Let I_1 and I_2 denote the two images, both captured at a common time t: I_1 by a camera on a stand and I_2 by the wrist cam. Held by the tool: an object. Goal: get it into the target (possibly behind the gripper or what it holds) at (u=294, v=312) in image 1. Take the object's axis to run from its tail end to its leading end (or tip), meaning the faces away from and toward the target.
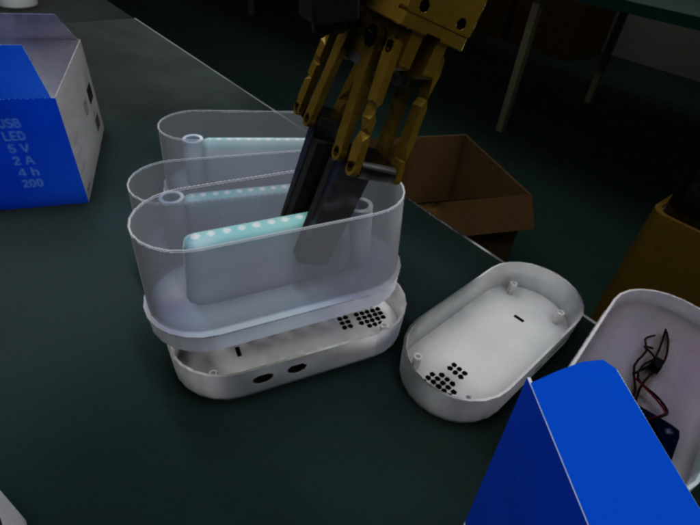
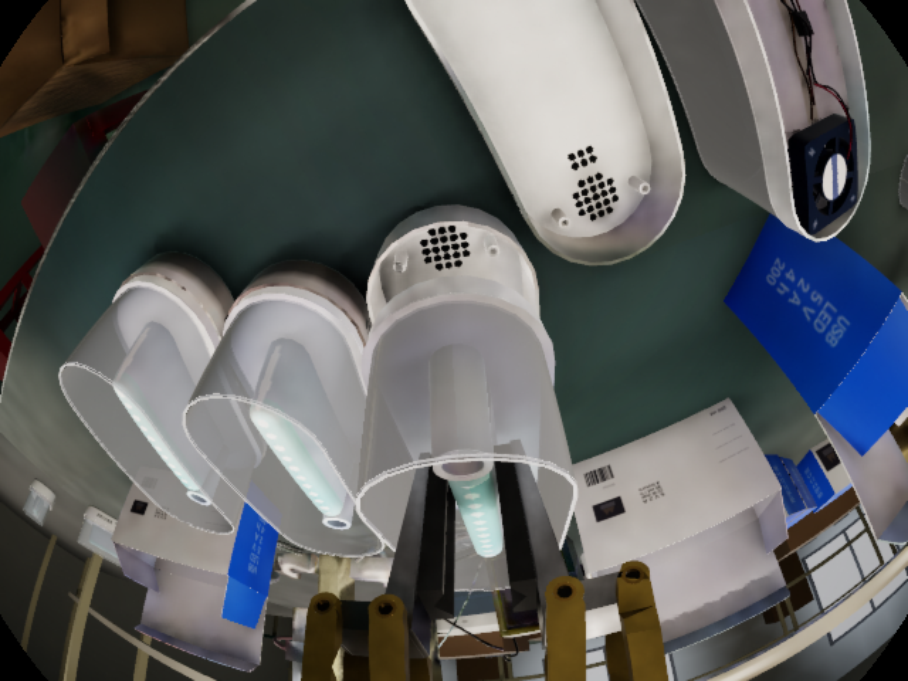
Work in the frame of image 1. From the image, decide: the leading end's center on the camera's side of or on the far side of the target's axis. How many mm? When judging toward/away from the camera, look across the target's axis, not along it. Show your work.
Image 1: leading end at (281, 290), target at (294, 312)
Image 2: leading end at (471, 419), target at (467, 376)
Let g be the gap along the axis, d the offset away from image 1's camera, and s the offset to the right in image 1
s ≈ -9.1 mm
In image 1 it looks 15.3 mm out along the axis: 0.7 g + 0.72 d + 0.01 s = 15.3
In image 2 it looks -0.9 mm across the axis (right is positive): -0.97 d + 0.26 s = -0.9
Solving: g = 23.5 mm, d = -1.5 mm
=> 1.5 mm to the camera's side

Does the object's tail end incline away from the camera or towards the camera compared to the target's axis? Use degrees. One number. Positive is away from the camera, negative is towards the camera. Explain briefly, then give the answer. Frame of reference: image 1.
If it were straight, the object would be seen about 47° from end-on
It's seen about 47° from end-on
Its tail end leans 47 - 47 = 0°
=> 0

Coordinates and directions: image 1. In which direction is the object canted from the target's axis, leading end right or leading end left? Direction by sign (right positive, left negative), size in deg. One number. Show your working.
Leading end at (281, 290)
50 mm back along its center line: (278, 233)
If it were straight, that would be at (280, 233)
The difference has a component of 1.8 px left
At about 1.57 px/mm, that's 1.8 / 1.57 = 1.1 mm
Its tail end leans asin(1.1 / 50) = 1° that way, so its leading end points right
=> 1
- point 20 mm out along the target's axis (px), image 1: (294, 292)
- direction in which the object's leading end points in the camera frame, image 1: [-0.06, 0.78, 0.63]
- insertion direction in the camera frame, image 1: [-0.08, 0.77, 0.63]
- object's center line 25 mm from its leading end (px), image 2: (474, 460)
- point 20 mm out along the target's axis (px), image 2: (471, 403)
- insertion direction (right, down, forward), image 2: [-0.05, -0.63, 0.78]
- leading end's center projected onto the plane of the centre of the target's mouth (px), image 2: (467, 387)
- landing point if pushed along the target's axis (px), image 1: (282, 313)

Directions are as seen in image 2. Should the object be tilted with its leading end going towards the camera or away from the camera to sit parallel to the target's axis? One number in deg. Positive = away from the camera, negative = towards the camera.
1

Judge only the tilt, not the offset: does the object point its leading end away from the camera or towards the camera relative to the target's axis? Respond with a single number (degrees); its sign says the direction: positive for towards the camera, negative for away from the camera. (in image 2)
1

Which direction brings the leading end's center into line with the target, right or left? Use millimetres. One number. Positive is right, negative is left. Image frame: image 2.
0.8

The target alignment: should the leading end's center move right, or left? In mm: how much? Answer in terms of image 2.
0.8 mm right
